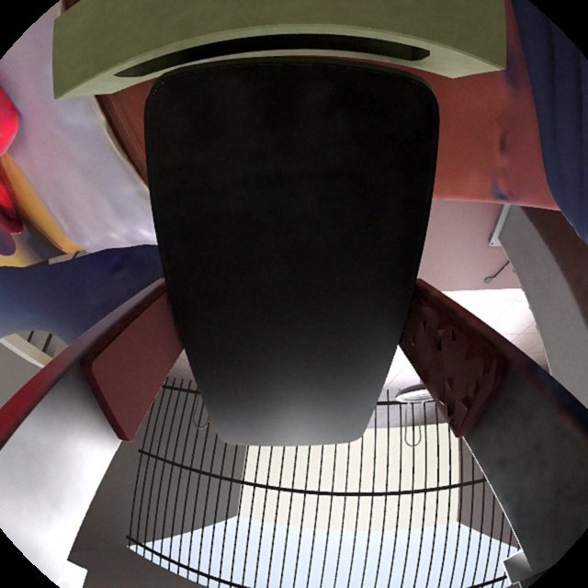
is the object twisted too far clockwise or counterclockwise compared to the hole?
clockwise
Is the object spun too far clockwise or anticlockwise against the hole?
clockwise
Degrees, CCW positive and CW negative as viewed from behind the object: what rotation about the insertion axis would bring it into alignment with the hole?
8°
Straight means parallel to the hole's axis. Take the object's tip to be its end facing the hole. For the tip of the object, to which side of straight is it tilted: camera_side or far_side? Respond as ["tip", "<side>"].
["tip", "far_side"]
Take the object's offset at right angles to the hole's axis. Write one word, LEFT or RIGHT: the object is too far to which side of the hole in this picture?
RIGHT
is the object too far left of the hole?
no
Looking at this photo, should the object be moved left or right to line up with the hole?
It should be moved left.
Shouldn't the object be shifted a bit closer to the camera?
Yes
